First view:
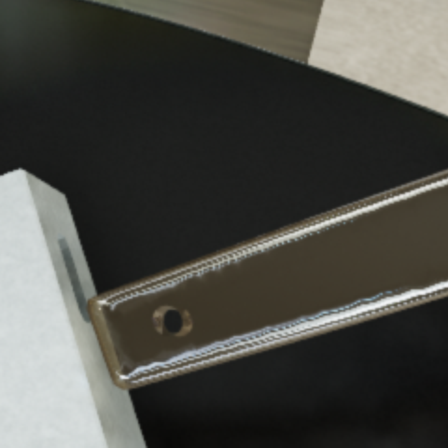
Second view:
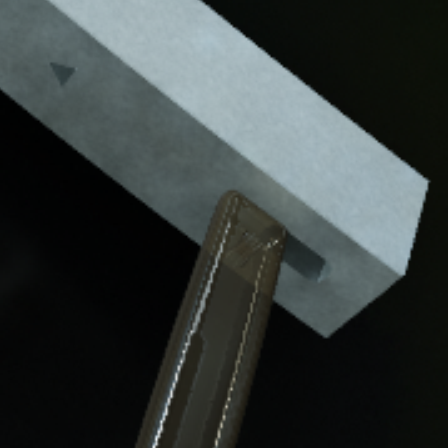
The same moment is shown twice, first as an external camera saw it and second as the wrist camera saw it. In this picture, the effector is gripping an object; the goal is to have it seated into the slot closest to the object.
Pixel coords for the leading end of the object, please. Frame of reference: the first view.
(101, 345)
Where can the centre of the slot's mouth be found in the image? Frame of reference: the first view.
(73, 276)
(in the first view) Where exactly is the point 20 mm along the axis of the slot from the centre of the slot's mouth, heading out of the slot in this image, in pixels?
(178, 245)
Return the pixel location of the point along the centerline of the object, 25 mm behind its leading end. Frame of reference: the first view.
(239, 298)
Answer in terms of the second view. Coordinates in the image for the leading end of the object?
(254, 213)
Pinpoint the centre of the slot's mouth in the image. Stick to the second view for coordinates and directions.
(295, 253)
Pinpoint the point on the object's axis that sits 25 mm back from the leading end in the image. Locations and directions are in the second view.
(233, 284)
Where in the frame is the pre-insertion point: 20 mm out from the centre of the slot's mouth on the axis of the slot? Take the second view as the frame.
(271, 315)
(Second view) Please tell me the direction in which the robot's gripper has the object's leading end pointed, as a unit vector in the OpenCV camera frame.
[0.09, -0.34, 0.94]
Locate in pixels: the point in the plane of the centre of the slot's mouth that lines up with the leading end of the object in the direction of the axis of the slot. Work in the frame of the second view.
(256, 207)
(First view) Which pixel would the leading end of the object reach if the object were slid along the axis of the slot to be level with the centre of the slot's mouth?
(90, 347)
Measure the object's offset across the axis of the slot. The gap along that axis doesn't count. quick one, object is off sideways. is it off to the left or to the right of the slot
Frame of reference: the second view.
to the left
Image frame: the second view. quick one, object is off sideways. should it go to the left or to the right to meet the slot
to the right
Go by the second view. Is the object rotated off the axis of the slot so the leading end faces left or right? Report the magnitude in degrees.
5 degrees left
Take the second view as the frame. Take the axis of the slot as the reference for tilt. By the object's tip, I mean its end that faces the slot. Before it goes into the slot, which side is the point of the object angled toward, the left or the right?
It's angled toward the left.
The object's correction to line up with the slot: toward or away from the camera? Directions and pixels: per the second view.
Away
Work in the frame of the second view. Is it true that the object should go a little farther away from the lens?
Yes
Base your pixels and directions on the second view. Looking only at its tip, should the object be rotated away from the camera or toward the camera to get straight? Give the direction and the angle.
Toward the camera, 6°
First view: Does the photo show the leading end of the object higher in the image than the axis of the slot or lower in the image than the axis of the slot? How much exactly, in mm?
12 mm lower
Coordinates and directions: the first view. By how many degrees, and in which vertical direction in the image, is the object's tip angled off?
4° down
